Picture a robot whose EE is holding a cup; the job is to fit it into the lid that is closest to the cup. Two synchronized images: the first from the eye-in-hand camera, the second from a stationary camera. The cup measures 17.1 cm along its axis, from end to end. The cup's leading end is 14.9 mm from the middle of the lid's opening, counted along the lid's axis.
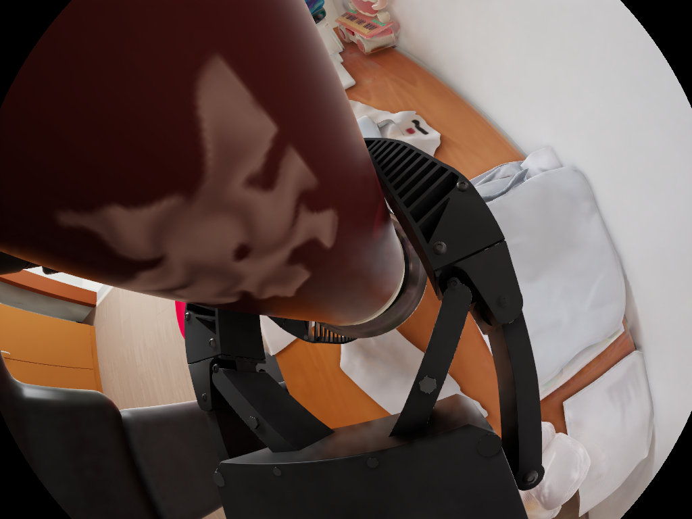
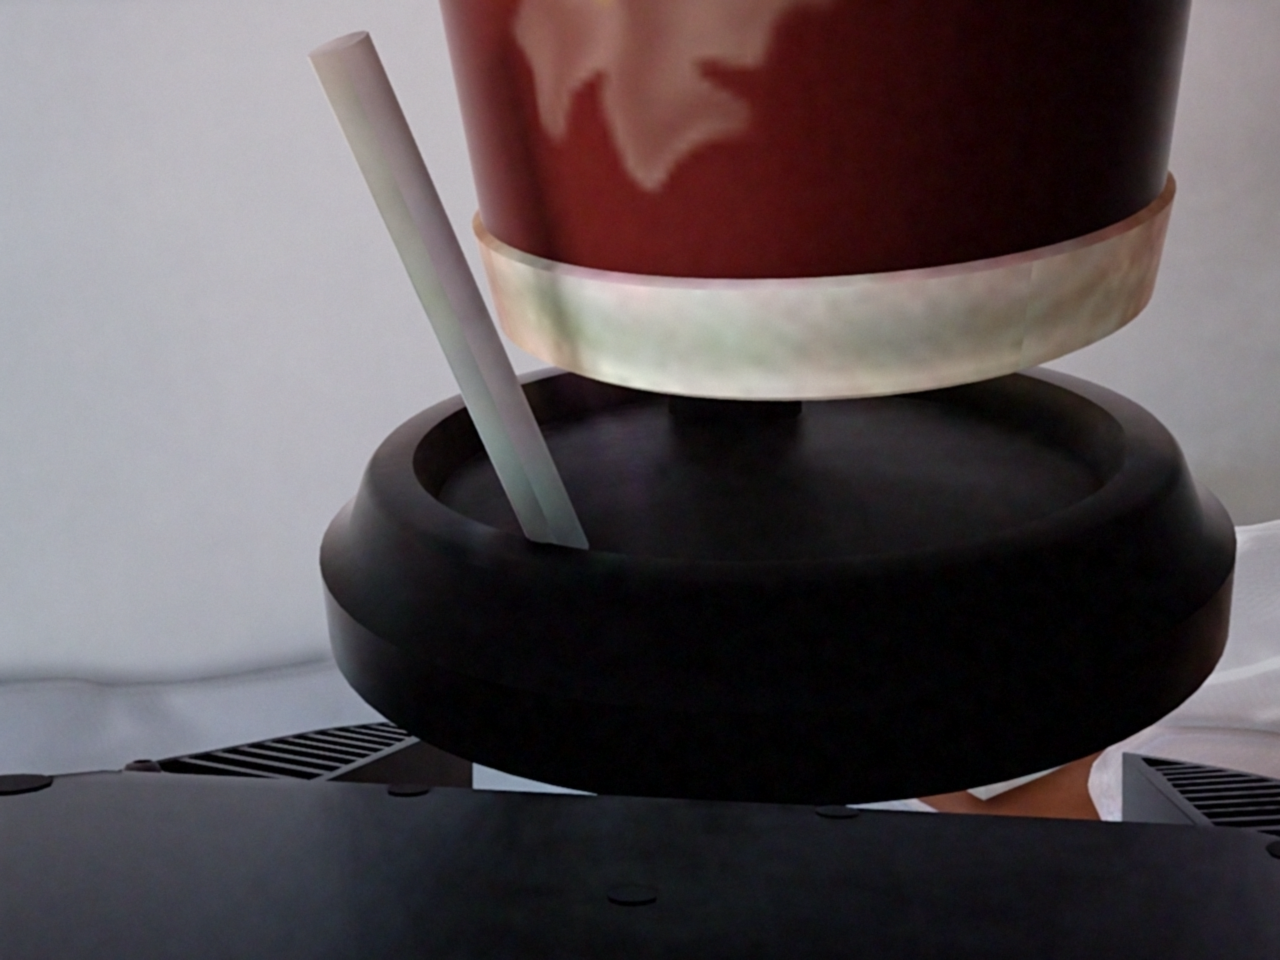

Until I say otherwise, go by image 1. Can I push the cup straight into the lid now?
No. Tilt the cup's rear end 5° right and 3° toward the bottom of the picture, pivoting on its leading end. Move the cup 6 mm toward the top of the picture. Then slide it straight in.
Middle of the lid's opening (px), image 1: (357, 267)
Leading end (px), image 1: (350, 270)
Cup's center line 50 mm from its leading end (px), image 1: (309, 236)
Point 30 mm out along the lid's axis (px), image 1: (343, 253)
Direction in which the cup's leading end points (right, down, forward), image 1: [0.36, 0.32, 0.88]
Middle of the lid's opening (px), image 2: (761, 434)
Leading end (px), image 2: (815, 286)
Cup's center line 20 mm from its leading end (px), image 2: (809, 81)
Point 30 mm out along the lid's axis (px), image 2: (754, 136)
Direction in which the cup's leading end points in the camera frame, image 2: [0.08, 0.91, 0.42]
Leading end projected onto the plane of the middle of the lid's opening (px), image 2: (816, 427)
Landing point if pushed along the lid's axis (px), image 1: (356, 276)

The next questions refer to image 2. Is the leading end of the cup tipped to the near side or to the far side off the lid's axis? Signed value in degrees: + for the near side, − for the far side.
-5
